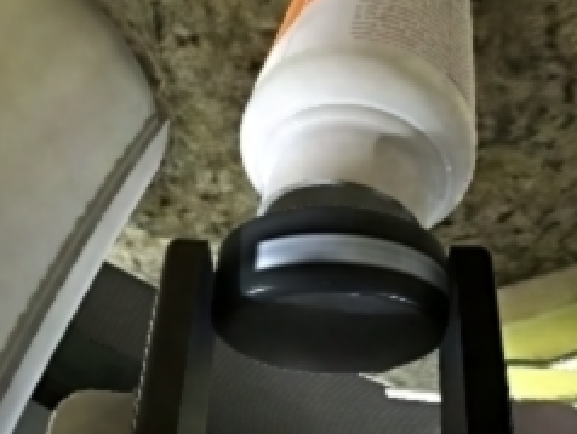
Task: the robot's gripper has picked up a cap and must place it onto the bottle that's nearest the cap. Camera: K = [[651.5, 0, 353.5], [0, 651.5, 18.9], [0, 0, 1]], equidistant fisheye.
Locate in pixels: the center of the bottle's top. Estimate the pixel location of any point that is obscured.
(339, 240)
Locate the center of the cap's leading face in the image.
(332, 266)
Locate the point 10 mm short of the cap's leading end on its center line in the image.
(331, 316)
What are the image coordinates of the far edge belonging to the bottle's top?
(329, 289)
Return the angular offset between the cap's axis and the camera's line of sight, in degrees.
61 degrees
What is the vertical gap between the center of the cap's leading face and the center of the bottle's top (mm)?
6.4 mm
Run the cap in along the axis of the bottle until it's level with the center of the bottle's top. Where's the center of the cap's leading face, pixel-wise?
(337, 239)
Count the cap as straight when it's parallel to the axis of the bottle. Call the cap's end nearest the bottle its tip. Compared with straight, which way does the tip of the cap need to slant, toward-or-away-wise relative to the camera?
Away from the camera
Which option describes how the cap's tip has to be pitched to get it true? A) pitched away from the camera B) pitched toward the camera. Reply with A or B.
A
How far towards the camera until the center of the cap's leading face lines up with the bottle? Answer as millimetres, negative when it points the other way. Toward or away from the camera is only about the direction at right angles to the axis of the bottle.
-0.3
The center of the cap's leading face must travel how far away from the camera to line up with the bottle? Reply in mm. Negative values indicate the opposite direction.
0.3
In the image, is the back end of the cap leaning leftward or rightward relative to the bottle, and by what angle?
Rightward, 9°
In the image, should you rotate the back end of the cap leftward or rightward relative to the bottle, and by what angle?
Leftward, 9°
